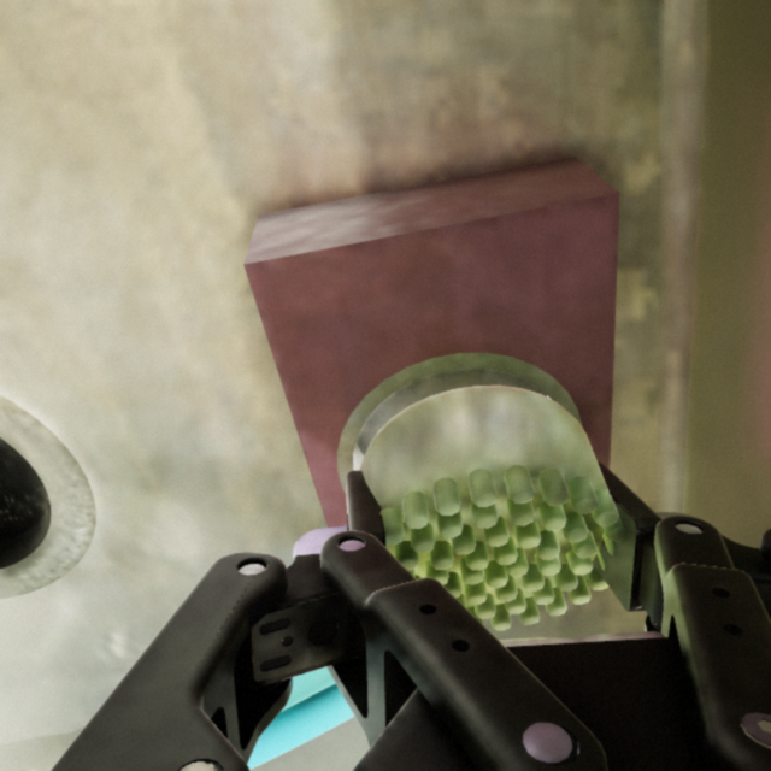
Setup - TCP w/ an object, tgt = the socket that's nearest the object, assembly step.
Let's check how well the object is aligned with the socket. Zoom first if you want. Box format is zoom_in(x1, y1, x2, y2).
zoom_in(240, 260, 660, 680)
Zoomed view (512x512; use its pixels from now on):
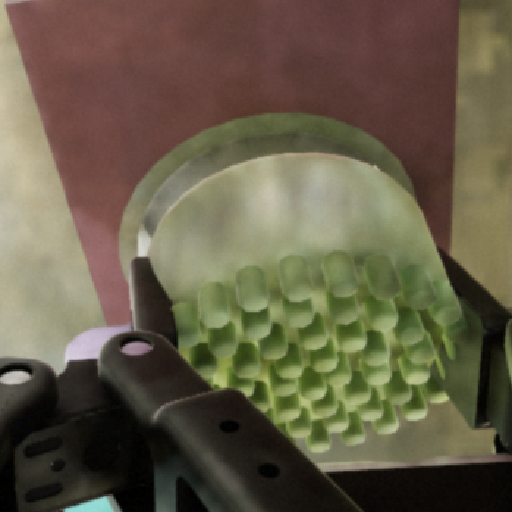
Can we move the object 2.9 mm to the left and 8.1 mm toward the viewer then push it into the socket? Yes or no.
No. That move goes the wrong way. Tilt the object's tail end 2.7° to the right and 9.8° toward the viewer, pivoting on its leading end. Move the object 2.9 mm to the left and 8.1 mm away from the viewer. Then slide it straight in.
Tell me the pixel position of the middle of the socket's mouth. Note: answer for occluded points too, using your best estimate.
[268, 242]
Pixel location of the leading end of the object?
[281, 242]
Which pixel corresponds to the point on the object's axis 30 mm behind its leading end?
[306, 361]
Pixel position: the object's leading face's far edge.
[300, 313]
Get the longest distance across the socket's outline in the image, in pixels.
263 px
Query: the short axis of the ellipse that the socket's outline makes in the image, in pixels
199 px
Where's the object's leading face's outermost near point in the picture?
[257, 152]
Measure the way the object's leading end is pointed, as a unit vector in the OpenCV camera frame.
[-0.07, -0.69, 0.72]
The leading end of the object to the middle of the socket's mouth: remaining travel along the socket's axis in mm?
10.2 mm
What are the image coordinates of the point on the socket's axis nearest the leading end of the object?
[276, 271]
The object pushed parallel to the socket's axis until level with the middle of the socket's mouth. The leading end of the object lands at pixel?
[273, 214]
